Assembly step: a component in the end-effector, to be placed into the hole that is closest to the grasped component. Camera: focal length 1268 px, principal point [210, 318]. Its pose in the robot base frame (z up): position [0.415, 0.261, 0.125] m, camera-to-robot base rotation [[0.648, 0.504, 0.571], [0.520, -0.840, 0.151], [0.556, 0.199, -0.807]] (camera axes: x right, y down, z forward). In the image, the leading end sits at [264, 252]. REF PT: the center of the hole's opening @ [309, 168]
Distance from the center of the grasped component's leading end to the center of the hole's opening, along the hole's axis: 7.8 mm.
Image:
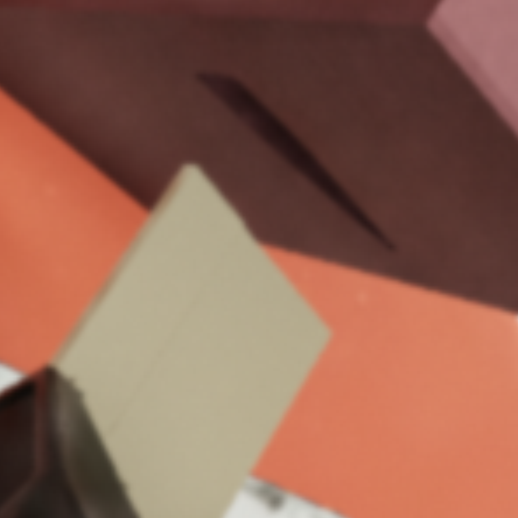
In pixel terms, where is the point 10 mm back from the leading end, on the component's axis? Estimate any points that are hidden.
[196, 360]
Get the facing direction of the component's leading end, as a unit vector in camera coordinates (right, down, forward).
[0.50, -0.79, 0.36]
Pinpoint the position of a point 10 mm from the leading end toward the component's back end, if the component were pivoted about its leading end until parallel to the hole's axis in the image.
[194, 367]
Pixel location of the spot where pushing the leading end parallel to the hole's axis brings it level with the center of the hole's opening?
[318, 166]
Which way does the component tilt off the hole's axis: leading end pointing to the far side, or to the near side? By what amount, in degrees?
13 degrees to the far side
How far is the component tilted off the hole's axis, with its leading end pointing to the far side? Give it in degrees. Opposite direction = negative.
+13
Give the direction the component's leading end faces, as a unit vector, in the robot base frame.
[0.14, 0.98, -0.17]
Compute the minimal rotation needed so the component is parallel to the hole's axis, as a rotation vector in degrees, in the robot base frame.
[10, 0, 8]
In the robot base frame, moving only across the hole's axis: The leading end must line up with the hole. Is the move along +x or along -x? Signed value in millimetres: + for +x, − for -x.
+1
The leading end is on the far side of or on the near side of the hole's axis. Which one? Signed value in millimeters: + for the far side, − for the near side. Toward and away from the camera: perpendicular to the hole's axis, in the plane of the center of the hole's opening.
-2
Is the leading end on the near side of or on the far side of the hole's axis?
near side
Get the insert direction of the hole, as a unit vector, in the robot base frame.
[0.00, 1.00, 0.00]
